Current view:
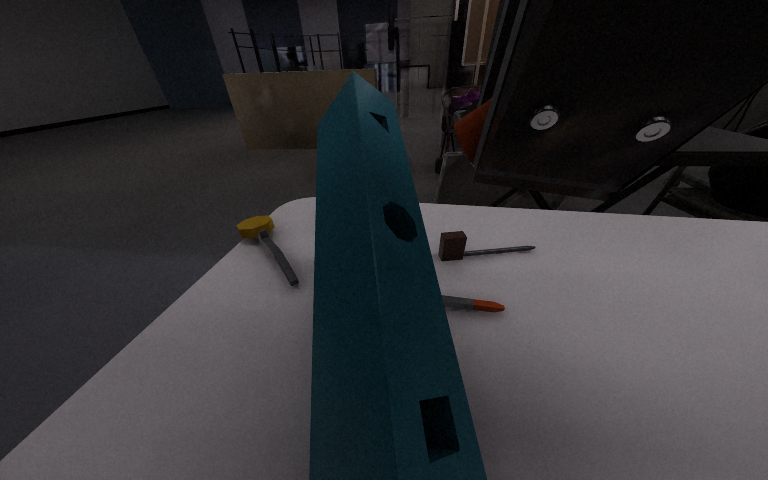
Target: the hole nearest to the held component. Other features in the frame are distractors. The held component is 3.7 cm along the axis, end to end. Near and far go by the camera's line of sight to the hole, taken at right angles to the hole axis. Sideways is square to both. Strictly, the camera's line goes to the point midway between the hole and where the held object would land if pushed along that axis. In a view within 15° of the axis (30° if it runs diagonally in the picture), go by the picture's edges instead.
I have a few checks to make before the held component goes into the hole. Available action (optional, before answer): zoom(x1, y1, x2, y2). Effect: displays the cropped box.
zoom(320, 100, 540, 320)
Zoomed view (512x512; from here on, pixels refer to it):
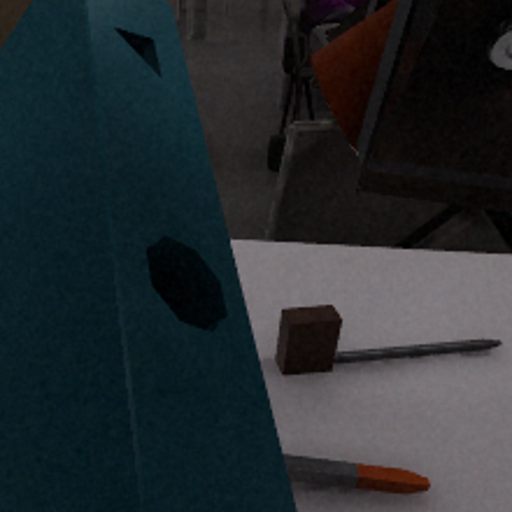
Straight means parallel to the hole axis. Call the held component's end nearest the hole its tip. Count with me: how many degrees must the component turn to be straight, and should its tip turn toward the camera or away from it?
5.4 degrees, away from the camera.
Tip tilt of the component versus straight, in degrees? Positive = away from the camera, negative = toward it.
-5.4°
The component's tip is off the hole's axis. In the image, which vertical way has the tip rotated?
Up
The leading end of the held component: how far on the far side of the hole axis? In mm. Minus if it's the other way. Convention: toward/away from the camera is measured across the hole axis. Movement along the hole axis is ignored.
-1.7
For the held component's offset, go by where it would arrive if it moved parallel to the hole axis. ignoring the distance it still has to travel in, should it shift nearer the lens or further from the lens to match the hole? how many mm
further from the lens, 1.7 mm
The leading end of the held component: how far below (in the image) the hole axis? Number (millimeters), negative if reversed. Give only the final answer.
-5.0
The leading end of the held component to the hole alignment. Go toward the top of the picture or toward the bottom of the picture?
Down
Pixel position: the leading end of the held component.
x=339, y=110
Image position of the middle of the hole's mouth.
x=188, y=282
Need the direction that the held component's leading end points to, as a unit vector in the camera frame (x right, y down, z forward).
[-0.77, 0.38, 0.52]
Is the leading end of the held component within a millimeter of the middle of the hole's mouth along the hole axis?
No
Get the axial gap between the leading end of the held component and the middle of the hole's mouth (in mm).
28.6
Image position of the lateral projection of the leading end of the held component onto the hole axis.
x=371, y=146
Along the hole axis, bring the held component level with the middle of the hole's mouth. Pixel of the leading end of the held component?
x=159, y=257
